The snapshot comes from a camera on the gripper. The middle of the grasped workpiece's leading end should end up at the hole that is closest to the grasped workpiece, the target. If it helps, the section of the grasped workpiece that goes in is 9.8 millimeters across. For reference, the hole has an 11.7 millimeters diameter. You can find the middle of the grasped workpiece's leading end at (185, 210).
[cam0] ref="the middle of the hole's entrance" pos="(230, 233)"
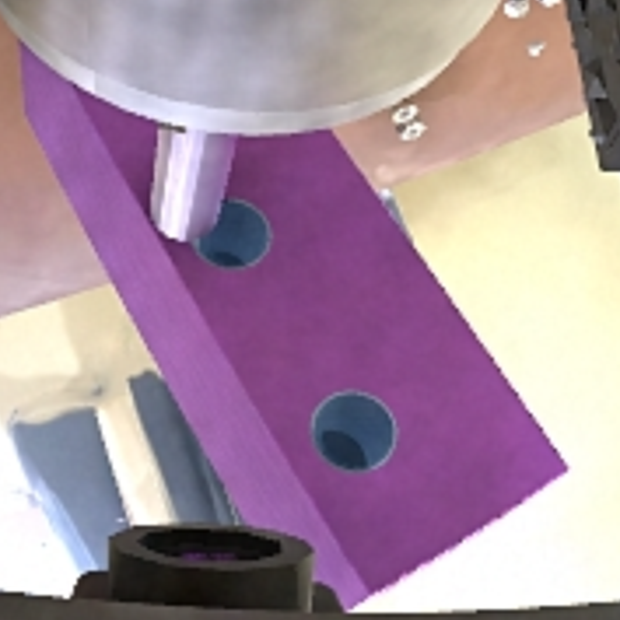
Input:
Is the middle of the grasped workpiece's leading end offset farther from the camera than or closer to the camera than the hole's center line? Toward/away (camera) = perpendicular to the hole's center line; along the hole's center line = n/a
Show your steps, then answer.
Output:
Leading end at (185, 210), hole at (230, 233)
Gap along the axis ≈ 9.2 mm
Pushed straight in, it lands at (180, 240)
Its miss has a component of 16.5 px closer to the camera
Scale that way ≈ 5.6 px/mm
Offset = 16.5 / 5.6 = 2.9 mm
So: closer
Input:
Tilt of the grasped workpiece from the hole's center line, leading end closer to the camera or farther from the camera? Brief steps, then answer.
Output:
Leading end at (185, 210)
30 mm back along its center line: (204, 97)
If it were straight, that would be at (204, 84)
The difference has a component of 13.0 px closer to the camera
At about 6.5 px/mm, that's 13.0 / 6.5 = 2.0 mm
Its back end leans asin(2.0 / 30) = 4° that way, so its leading end points farther from the camera
So: farther
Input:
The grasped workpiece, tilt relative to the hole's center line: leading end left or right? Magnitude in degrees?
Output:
left, 1°
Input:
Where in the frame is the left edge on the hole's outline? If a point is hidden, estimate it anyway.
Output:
(192, 226)
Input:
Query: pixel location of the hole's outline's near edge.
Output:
(224, 266)
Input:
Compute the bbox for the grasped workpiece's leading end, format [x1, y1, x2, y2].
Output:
[151, 180, 218, 240]
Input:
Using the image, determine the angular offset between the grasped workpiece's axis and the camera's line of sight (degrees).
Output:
27°
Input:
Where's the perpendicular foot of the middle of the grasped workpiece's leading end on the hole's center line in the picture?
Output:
(237, 202)
